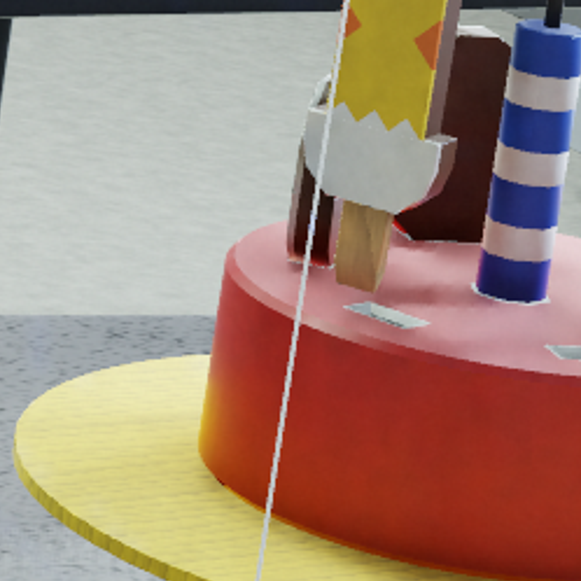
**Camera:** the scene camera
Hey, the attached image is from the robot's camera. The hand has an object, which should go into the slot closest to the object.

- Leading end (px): [355, 287]
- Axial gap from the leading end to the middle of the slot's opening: 4.1 mm
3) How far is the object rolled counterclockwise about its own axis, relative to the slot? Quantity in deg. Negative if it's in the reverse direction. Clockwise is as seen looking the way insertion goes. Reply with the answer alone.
11.7
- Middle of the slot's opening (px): [387, 315]
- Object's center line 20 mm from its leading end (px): [373, 178]
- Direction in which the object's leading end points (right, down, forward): [-0.15, 0.96, 0.23]
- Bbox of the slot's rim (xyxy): [350, 304, 423, 326]
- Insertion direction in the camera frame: [-0.14, 0.96, 0.22]
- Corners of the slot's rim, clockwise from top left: [350, 307], [371, 304], [423, 322], [402, 326]
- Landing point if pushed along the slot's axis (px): [352, 310]
